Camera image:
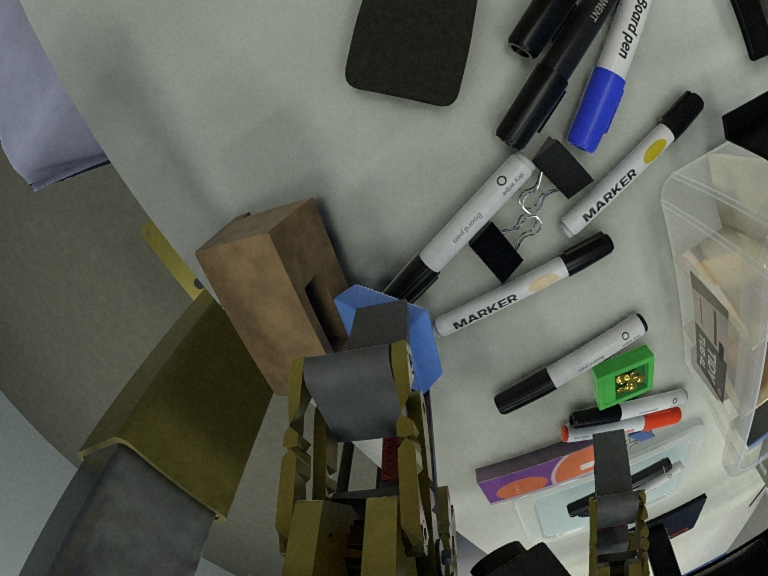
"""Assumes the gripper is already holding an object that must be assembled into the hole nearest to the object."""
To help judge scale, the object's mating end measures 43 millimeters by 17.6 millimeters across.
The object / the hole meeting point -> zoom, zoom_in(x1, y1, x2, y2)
zoom_in(220, 180, 470, 430)
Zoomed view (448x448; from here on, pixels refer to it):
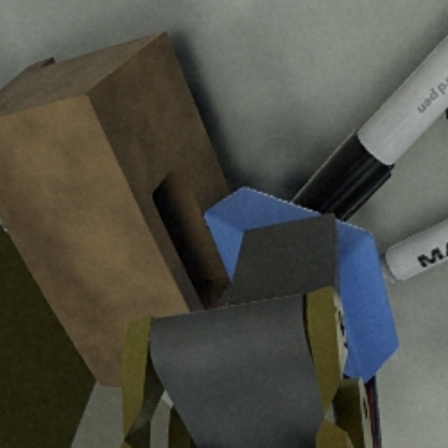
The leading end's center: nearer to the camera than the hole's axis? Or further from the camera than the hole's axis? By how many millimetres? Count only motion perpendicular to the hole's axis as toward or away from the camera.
18.0 mm further
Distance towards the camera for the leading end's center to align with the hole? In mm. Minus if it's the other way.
18.0
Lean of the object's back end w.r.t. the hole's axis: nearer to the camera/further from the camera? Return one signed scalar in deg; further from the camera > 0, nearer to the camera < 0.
-24
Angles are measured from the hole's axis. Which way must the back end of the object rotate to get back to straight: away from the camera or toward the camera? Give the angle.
Away from the camera, 24°
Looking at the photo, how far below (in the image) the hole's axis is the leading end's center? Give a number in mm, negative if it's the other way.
5.0
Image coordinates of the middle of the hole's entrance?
(193, 241)
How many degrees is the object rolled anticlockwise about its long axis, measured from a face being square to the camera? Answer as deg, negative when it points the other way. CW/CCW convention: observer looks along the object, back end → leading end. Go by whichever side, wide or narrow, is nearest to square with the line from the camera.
-35
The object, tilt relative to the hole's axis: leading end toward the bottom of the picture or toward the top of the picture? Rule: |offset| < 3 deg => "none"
up
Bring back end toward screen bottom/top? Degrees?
Toward screen top, 20°
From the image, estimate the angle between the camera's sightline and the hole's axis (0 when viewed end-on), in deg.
58
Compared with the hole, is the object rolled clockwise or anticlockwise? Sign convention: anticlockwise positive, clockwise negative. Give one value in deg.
1
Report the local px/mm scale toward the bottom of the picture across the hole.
3.4
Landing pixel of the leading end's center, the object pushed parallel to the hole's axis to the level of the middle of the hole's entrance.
(225, 255)
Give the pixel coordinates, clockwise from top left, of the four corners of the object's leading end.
(200, 212), (242, 183), (280, 289), (244, 318)
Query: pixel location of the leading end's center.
(243, 253)
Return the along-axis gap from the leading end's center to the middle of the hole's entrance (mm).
6.5
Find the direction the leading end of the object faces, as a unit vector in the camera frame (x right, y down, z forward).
[-0.66, -0.23, 0.71]
